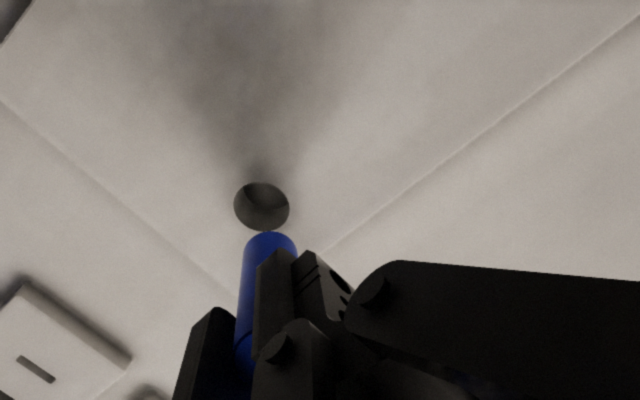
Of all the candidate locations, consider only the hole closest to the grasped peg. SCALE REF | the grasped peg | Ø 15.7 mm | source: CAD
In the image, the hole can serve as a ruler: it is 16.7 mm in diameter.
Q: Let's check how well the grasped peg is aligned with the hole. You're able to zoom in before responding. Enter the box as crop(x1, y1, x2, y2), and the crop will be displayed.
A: crop(190, 130, 360, 300)
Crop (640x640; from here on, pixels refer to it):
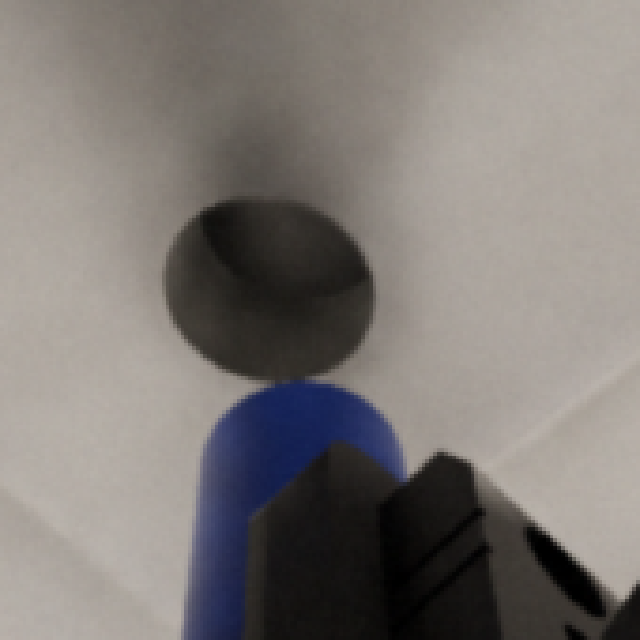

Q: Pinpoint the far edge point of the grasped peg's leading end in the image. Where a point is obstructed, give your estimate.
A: (276,561)

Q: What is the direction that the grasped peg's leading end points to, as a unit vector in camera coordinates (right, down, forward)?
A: [-0.09, -0.34, 0.94]

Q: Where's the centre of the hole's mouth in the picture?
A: (268,291)

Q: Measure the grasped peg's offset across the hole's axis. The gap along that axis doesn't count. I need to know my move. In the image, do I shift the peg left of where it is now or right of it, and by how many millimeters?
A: Left of it, 6.8 mm

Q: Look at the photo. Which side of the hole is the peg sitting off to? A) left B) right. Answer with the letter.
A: B

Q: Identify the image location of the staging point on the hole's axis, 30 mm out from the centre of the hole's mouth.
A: (189,510)

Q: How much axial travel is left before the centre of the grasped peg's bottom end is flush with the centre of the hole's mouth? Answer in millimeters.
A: 11.5 mm

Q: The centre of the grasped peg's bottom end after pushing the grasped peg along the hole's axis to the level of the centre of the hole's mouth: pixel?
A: (325,393)

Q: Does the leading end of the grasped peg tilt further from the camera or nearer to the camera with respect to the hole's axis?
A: further

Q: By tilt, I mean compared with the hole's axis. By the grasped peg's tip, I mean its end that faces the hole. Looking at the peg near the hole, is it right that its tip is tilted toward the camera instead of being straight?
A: No

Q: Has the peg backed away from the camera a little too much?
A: Yes

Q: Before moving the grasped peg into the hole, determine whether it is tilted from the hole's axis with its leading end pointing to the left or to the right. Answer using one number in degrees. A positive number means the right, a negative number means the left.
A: -6

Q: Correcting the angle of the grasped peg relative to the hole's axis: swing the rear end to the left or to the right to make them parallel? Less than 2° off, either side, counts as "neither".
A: left

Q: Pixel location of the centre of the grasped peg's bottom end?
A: (302,473)
